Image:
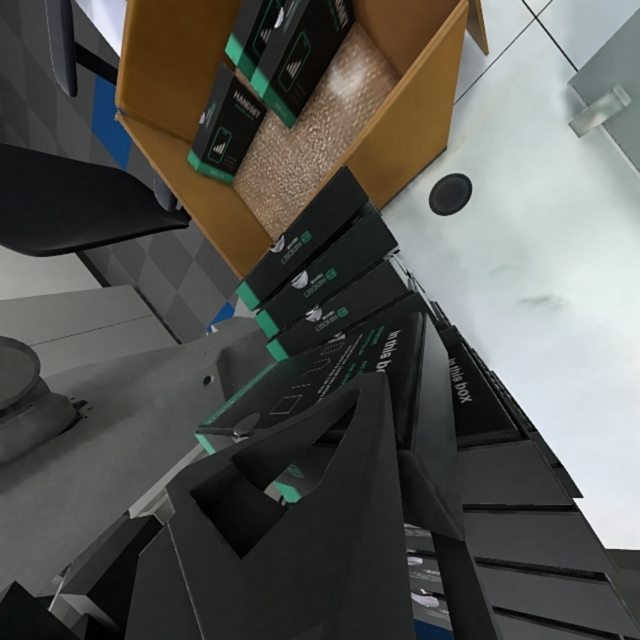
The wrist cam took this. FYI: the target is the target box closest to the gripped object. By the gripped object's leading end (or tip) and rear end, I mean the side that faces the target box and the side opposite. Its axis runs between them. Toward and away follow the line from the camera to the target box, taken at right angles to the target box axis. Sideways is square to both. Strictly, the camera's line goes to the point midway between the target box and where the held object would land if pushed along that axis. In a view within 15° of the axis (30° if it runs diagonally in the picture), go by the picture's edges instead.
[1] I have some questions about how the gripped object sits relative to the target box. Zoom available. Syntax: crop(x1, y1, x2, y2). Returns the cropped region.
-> crop(240, 170, 540, 470)
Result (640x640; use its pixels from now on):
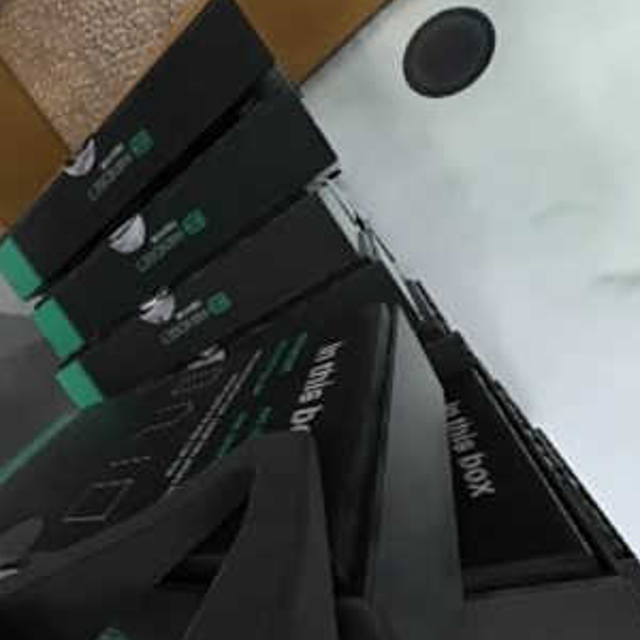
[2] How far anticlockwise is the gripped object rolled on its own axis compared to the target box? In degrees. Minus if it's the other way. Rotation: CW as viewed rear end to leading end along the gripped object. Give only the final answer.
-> -6
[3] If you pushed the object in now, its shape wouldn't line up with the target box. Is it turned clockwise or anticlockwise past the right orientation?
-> It's turned clockwise past it.
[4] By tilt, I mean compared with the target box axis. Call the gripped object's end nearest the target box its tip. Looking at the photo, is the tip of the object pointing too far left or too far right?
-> It's pointing too far right.
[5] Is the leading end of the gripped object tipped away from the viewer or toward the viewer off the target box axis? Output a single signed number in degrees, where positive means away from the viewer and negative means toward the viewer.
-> -9
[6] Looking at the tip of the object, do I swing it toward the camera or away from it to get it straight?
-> Away
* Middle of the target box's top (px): (225,383)
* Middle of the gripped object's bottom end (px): (199,404)
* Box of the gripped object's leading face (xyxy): [71, 303, 432, 460]
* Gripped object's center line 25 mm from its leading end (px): (175,435)
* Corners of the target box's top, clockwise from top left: (94,419), (379,255), (427,327), (126,465)
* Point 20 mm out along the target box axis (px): (214,400)
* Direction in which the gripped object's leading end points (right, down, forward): [0.47, -0.41, 0.78]
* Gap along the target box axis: 3.30 cm
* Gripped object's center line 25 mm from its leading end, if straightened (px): (180,432)
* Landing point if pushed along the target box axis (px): (218,375)
